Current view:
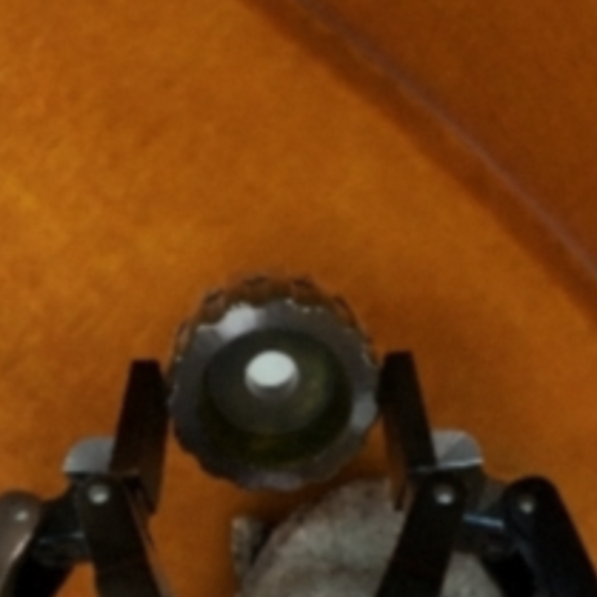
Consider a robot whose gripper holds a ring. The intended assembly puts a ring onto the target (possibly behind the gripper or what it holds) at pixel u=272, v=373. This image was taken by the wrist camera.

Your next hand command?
Swing the ring's back end 10 deg toward the top of the picture, pivoting on its leading end. Shift the ring 0.9 mm to the right and 4.9 mm toward the bottom of the picture. Then push it straight on.
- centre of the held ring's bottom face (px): x=270, y=362
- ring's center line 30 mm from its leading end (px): x=274, y=401
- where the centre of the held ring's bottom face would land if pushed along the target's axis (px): x=269, y=358
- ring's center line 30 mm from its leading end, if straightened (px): x=272, y=382
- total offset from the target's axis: 5.0 mm
